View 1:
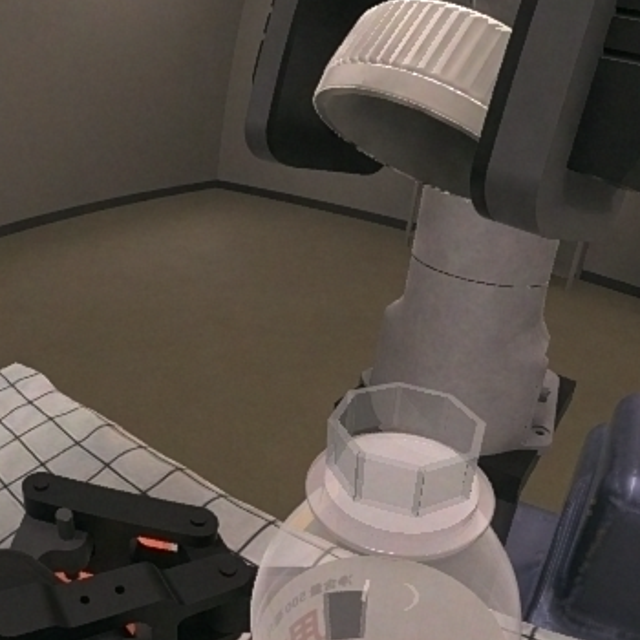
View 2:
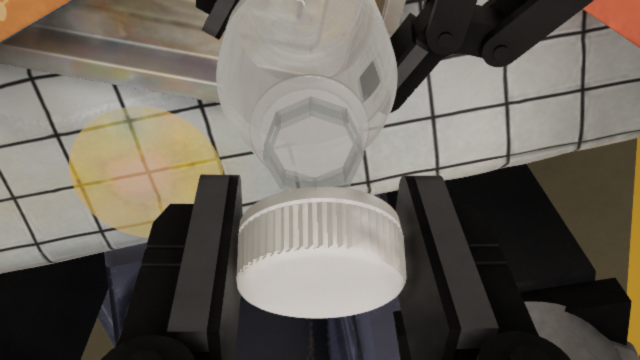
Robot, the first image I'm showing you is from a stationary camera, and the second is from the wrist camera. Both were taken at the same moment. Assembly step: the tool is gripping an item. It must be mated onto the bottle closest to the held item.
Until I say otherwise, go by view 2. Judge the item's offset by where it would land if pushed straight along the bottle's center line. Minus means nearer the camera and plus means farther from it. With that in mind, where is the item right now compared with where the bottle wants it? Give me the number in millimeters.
-6.5 mm
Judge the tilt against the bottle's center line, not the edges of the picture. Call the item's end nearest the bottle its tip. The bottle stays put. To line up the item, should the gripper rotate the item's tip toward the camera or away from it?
Rotate the tip 26° away from the camera.
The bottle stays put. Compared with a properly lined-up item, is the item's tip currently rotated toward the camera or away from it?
The tip is rotated 26° toward the camera.
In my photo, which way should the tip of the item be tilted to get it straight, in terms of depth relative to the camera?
Away from the camera
